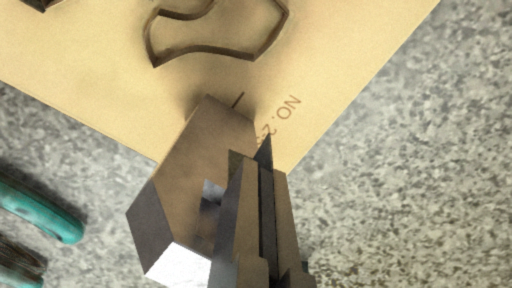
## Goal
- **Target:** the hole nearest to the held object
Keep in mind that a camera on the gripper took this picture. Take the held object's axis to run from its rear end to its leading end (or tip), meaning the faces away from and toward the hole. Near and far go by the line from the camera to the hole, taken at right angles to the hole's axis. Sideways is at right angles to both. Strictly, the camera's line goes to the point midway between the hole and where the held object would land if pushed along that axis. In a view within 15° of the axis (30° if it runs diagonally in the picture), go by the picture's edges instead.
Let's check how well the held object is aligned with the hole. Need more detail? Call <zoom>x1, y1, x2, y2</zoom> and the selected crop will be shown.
<zoom>160, 98, 350, 288</zoom>
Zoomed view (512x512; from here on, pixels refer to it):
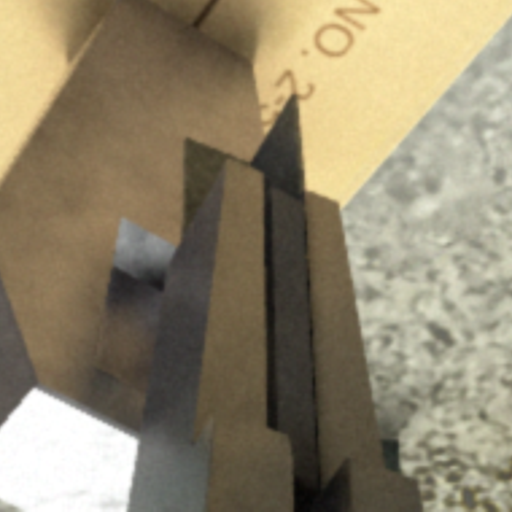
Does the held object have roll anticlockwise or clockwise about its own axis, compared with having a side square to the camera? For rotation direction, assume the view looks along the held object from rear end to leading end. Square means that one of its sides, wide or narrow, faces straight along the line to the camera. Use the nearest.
Anticlockwise
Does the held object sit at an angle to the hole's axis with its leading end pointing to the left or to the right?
Right
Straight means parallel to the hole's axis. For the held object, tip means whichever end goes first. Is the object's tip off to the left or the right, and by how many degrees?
The right, 8.2°
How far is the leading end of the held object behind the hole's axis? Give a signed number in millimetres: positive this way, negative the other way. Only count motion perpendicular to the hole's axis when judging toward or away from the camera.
6.8
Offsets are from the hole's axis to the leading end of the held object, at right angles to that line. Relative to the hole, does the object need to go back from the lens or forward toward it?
Forward toward the lens, 6.8 mm.
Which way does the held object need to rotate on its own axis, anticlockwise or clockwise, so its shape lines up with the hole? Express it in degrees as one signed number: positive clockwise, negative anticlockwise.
2.5
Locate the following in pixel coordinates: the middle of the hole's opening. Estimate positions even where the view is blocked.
(149, 308)
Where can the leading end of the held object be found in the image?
(219, 215)
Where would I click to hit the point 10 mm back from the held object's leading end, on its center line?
(257, 150)
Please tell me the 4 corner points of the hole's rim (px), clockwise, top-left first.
(121, 216), (197, 258), (180, 411), (93, 366)
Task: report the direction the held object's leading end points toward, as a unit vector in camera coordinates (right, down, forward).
[-0.45, 0.76, 0.47]
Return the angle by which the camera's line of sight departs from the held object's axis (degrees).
58.3 degrees
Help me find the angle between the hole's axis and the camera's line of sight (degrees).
53.7 degrees
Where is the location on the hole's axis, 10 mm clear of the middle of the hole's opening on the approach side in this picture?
(196, 253)
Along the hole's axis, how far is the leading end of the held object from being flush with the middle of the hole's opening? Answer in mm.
11.5 mm
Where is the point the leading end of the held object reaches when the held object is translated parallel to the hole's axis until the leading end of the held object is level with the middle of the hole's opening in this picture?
(166, 277)
